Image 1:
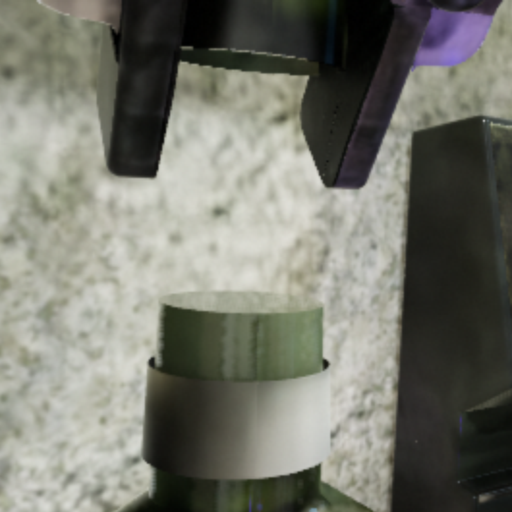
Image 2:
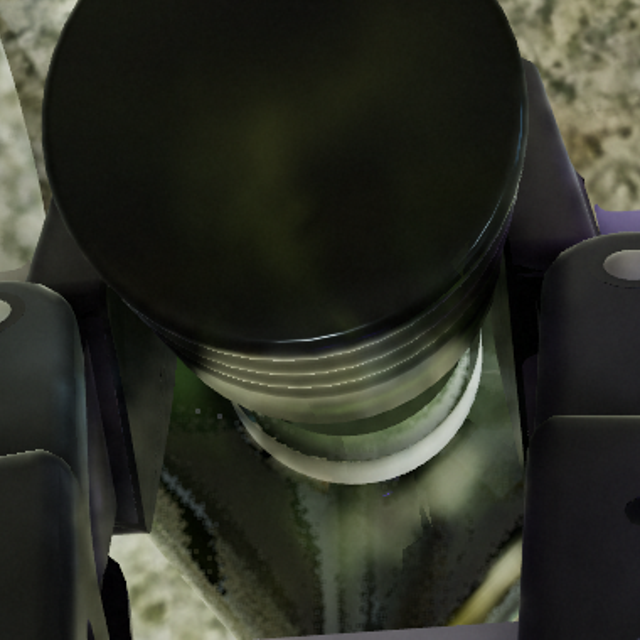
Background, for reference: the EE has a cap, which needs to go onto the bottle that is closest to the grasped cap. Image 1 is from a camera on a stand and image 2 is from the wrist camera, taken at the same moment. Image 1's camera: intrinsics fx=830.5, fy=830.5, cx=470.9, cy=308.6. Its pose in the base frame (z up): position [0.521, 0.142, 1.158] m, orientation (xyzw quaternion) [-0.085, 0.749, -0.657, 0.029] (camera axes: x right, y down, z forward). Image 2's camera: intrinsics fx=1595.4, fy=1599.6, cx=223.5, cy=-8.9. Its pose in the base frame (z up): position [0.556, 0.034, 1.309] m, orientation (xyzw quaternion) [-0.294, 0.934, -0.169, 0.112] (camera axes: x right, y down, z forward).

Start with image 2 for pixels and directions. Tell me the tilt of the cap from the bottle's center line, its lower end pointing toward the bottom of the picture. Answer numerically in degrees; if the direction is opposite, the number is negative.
-1

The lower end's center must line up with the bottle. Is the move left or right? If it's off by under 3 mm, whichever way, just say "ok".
ok

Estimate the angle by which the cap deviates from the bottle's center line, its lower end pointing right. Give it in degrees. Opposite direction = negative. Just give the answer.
+1

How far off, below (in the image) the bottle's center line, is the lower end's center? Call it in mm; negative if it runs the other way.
+2.1

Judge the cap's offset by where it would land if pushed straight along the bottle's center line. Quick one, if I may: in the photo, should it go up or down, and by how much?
Up, 2.1 mm
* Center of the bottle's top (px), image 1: [243, 301]
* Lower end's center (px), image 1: [250, 63]
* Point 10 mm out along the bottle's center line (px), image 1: [244, 242]
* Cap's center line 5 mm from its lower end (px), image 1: [251, 30]
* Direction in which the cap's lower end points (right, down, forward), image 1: [-0.07, 0.98, 0.16]
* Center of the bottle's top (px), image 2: [341, 305]
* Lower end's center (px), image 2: [318, 236]
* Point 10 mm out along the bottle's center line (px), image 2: [337, 285]
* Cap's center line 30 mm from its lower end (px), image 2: [289, 137]
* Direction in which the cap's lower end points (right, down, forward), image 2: [0.12, 0.36, 0.93]
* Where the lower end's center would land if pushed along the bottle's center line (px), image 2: [338, 325]
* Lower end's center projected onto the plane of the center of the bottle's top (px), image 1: [243, 302]

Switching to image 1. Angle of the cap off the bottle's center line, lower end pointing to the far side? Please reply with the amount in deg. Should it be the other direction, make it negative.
+1

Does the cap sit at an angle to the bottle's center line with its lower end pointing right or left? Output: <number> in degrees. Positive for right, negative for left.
0

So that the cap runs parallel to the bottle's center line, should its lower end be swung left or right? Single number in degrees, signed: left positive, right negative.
0
